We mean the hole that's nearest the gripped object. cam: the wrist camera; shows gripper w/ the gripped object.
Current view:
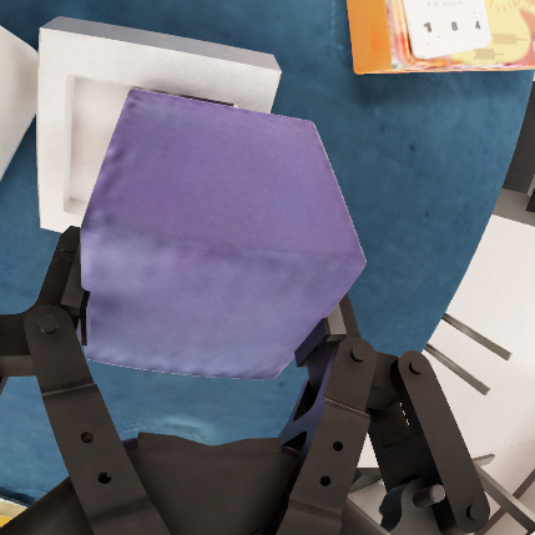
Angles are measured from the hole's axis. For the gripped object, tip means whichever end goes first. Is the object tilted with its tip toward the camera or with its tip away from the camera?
It's tilted 4° with its tip toward the camera.
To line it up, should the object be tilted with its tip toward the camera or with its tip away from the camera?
Tilt it 4° with its tip away from the camera.
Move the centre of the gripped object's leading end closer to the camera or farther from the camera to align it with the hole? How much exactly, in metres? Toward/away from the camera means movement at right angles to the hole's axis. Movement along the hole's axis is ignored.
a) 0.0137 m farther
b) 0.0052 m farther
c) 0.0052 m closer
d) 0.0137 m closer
b
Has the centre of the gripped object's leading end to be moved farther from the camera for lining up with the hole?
Yes
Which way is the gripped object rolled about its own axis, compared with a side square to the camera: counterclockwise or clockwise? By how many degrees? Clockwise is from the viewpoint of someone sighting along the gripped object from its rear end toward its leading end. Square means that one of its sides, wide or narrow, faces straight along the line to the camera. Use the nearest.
Clockwise, 11°
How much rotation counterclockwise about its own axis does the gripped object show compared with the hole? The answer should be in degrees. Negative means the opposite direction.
-1
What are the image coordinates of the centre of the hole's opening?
[140, 165]
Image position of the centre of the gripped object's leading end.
[205, 179]
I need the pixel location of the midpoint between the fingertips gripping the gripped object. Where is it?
[203, 252]
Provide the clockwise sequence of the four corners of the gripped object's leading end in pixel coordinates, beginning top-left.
[131, 85], [314, 120], [261, 246], [115, 224]
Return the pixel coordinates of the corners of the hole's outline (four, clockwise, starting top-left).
[66, 73], [239, 104], [204, 238], [63, 212]
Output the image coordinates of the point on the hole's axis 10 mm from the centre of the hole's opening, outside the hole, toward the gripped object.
[137, 178]
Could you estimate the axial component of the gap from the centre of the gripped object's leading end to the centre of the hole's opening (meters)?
0.0113 m
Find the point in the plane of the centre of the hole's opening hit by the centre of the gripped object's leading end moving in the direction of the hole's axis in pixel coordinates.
[205, 164]
